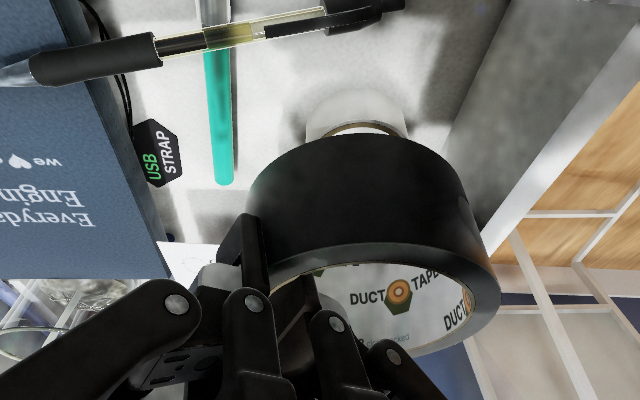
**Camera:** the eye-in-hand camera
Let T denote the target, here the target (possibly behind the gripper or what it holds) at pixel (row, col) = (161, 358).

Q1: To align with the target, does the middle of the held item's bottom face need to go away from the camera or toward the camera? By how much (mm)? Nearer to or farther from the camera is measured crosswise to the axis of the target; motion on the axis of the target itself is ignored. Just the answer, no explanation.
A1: toward, 14.2 mm

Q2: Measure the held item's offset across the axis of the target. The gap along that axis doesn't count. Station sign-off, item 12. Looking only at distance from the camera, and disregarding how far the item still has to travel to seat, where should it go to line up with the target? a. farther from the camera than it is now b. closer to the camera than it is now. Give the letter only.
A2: b

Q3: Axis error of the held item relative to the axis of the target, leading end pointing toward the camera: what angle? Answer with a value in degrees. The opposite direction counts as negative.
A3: -2

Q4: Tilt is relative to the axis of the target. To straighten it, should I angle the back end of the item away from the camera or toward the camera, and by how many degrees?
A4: Away from the camera, 2 degrees
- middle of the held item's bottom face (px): (353, 216)
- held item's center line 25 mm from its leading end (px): (357, 263)
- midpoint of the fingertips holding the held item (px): (259, 241)
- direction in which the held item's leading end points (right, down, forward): [-0.01, -0.76, 0.65]
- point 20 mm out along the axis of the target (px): (362, 195)
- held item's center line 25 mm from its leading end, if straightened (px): (357, 264)
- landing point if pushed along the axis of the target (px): (350, 183)
